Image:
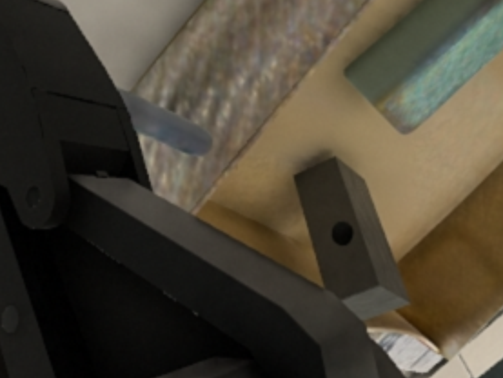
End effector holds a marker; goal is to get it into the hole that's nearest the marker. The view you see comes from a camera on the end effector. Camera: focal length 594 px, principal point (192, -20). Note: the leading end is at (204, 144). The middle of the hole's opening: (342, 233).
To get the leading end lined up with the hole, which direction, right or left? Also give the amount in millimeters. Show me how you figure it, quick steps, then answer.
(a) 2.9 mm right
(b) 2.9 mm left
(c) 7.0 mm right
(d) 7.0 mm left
Leading end at (204, 144), hole at (342, 233)
Gap along the axis ≈ 142.1 mm
Pushed straight in, it lands at (356, 242)
Its miss has a component of 12.2 px right
Scale that way ≈ 1.74 px/mm
Offset = 12.2 / 1.74 = 7.0 mm
Answer: d
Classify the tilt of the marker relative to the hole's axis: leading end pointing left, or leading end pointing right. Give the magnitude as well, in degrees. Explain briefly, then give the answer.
Leading end at (204, 144)
30 mm back along its center line: (149, 119)
If it were straight, that would be at (156, 114)
The difference has a component of 7.9 px left
At about 2.3 px/mm, that's 7.9 / 2.3 = 3.4 mm
Its tail end leans asin(3.4 / 30) = 7° that way, so its leading end points right
Answer: 7° right
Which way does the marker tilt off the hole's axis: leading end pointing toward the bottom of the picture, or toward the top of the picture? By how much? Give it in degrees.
2° up
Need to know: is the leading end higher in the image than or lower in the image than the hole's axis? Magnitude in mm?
6.2 mm lower
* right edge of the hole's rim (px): (353, 230)
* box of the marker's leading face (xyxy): [194, 131, 214, 158]
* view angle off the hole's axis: 28°
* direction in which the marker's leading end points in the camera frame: [0.68, 0.46, 0.57]
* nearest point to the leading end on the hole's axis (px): (189, 135)
